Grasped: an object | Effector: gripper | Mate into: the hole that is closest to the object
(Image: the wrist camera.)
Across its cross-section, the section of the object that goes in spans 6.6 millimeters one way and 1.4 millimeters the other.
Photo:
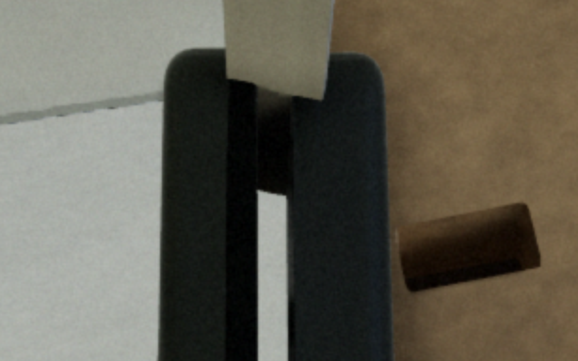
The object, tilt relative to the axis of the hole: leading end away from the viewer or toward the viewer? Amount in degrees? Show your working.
Leading end at (273, 186)
20 mm back along its center line: (276, 87)
If it were straight, that would be at (243, 86)
The difference has a component of 4.9 px toward the viewer
At about 13.49 px/mm, that's 4.9 / 13.49 = 0.4 mm
Its rear end leans asin(0.4 / 20) = 1° that way, so its leading end points away from the viewer
=> away, 1°
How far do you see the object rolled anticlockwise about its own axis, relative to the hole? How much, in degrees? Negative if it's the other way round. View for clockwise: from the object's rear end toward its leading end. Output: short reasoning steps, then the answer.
Across its leading end, its midline runs from (239, 179) to (308, 193)
Matched to the hole, that would run from (239, 192) to (308, 181)
So it's rolled about 22° clockwise
=> -22
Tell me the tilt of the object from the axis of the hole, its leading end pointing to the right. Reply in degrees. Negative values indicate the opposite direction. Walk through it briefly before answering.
Leading end at (273, 186)
20 mm back along its center line: (276, 87)
If it were straight, that would be at (243, 86)
The difference has a component of 33.1 px to the right
At about 14.76 px/mm, that's 33.1 / 14.76 = 2.2 mm
Its rear end leans asin(2.2 / 20) = 6° that way, so its leading end points to the left
=> -6
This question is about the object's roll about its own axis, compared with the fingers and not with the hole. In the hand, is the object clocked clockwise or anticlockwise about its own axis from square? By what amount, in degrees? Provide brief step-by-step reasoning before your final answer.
Across its leading end, its midline runs from (239, 179) to (308, 193)
Square in the fingers, that would run from (238, 186) to (308, 186)
So it's rolled about 12° clockwise
=> clockwise, 12°
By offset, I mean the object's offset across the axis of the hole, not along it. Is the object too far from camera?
Yes
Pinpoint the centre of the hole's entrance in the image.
(467, 247)
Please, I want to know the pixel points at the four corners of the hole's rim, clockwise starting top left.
(393, 227), (527, 201), (543, 266), (407, 293)
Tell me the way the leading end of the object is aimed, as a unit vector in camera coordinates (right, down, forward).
[0.03, 0.32, 0.95]
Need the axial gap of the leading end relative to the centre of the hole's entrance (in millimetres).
4.9 mm
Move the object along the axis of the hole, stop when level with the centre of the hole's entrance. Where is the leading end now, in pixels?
(279, 206)
